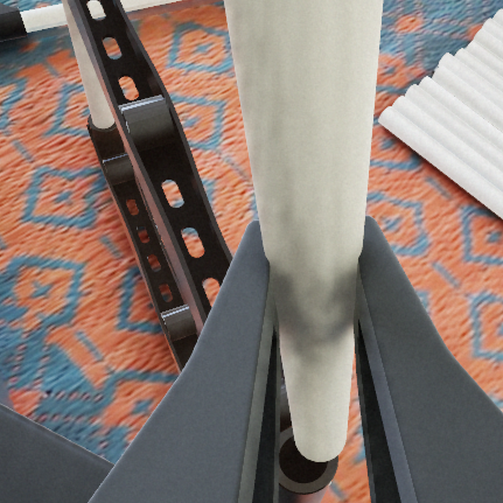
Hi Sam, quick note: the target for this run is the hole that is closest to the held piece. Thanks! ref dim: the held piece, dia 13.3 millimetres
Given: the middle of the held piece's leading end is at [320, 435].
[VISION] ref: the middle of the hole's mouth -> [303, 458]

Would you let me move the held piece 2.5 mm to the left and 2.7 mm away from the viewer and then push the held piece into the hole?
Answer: No. That move goes the wrong way. Tilt the held piece's top 5° to the right and 3° away from the viewer, pivoting on its lower end. Shift the held piece 2.5 mm to the left and 2.7 mm toward the viewer. Then slide it straight in.
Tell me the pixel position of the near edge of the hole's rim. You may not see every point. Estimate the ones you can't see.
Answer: [295, 482]
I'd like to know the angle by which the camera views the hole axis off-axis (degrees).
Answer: 15°
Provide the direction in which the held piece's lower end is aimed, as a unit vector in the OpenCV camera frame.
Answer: [-0.02, 0.45, 0.89]
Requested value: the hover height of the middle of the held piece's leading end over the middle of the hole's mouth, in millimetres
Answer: 15.5 mm
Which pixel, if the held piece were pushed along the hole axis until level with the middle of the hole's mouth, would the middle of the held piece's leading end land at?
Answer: [315, 451]
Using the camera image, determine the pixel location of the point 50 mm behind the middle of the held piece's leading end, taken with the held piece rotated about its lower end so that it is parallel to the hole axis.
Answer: [344, 364]
